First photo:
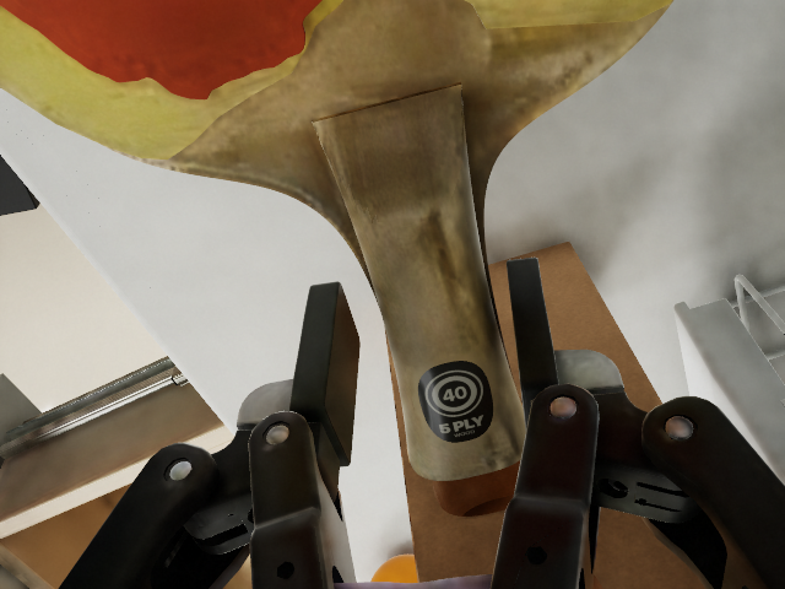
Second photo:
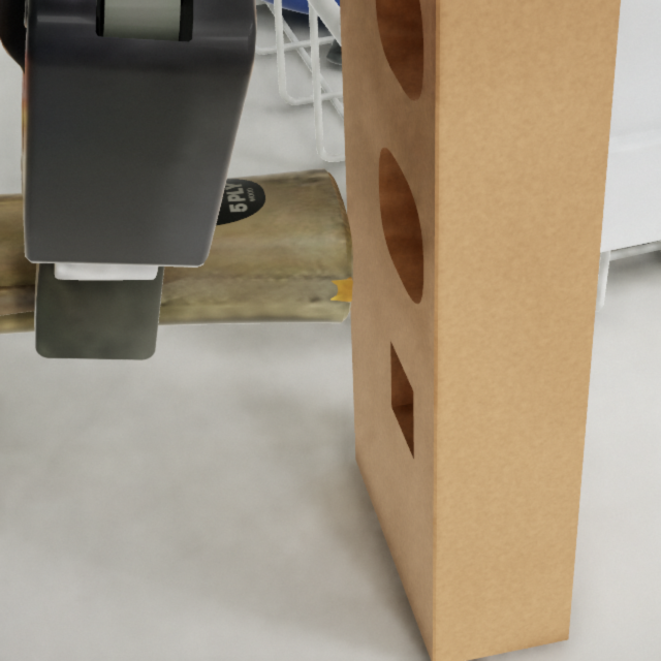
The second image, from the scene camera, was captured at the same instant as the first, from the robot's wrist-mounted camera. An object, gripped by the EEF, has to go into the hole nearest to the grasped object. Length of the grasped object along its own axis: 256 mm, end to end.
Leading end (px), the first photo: (469, 442)
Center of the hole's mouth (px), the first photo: (494, 472)
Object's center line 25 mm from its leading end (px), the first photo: (455, 376)
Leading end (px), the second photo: (340, 244)
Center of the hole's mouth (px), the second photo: (400, 224)
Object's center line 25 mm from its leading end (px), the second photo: (216, 249)
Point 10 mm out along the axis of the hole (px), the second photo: (352, 232)
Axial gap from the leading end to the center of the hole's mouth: 13.4 mm
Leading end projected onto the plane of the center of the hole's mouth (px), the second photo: (405, 234)
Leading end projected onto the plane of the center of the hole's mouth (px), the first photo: (480, 476)

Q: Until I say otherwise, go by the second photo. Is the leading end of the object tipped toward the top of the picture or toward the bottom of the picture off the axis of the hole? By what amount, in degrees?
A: 6 deg down

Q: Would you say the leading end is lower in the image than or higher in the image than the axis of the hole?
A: Lower

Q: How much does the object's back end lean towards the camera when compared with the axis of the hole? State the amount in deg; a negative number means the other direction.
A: -1

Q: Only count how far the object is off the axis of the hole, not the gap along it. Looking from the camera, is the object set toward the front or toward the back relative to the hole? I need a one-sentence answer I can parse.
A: It is set toward the front.
